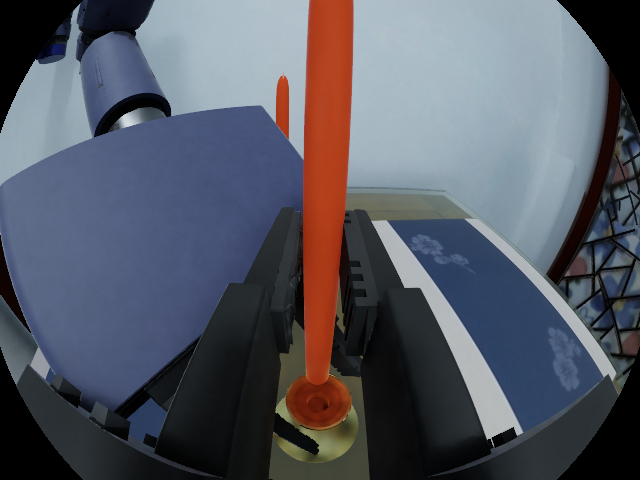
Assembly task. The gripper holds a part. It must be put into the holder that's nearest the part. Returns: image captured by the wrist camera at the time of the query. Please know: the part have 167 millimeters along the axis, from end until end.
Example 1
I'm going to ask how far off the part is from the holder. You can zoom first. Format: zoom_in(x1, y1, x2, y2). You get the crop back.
zoom_in(230, 280, 400, 450)
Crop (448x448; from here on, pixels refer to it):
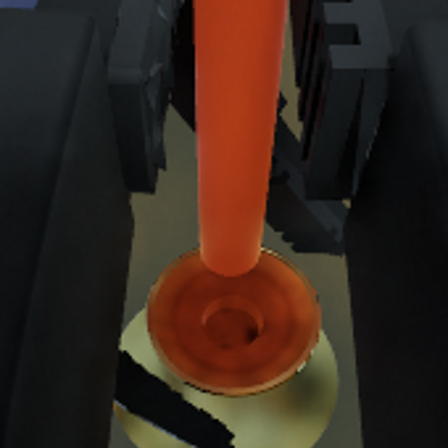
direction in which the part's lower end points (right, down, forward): [-0.03, 0.87, 0.50]
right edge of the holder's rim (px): (310, 320)

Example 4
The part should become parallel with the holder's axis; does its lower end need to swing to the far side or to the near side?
far side

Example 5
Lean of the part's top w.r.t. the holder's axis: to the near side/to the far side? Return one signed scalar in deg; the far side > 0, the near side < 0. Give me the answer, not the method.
3
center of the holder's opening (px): (233, 314)

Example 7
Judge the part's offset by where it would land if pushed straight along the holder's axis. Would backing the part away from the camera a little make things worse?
Yes

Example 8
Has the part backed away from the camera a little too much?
Yes
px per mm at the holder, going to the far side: 4.5
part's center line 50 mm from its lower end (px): (237, 88)
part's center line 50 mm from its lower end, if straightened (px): (243, 106)
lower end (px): (230, 252)
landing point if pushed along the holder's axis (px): (228, 267)
